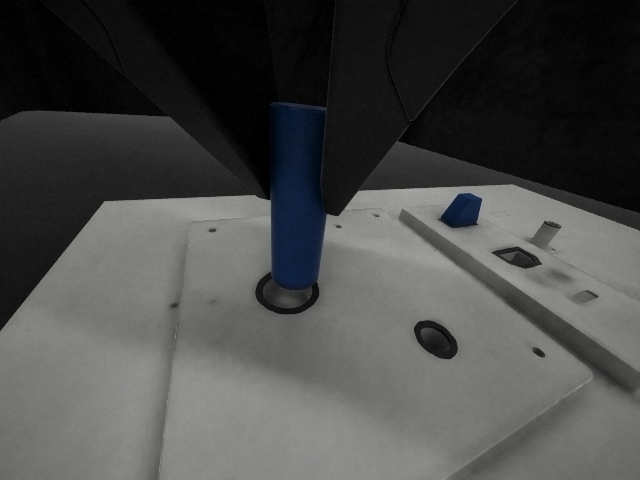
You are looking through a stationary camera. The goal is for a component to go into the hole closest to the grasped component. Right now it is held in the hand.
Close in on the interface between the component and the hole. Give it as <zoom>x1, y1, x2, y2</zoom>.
<zoom>110, 20, 450, 360</zoom>
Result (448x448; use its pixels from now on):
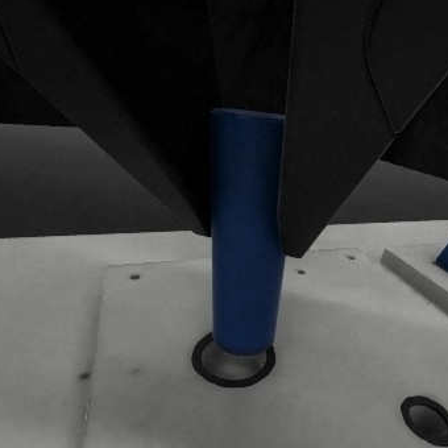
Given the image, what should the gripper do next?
Move the component 2 mm left and 1 mm to the near side. Then guide it straight in.
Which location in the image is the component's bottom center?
(244, 335)
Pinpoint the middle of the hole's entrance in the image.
(234, 354)
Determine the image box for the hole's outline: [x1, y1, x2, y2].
[201, 332, 266, 380]
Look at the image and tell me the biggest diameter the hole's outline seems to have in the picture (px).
65 px
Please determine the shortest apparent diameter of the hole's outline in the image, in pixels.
47 px
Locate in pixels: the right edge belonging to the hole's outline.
(266, 355)
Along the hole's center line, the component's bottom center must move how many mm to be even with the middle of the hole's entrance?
6 mm
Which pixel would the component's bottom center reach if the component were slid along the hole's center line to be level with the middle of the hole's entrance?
(242, 352)
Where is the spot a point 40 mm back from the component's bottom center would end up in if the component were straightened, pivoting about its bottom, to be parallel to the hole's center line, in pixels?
(256, 174)
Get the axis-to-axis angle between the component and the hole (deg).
1°
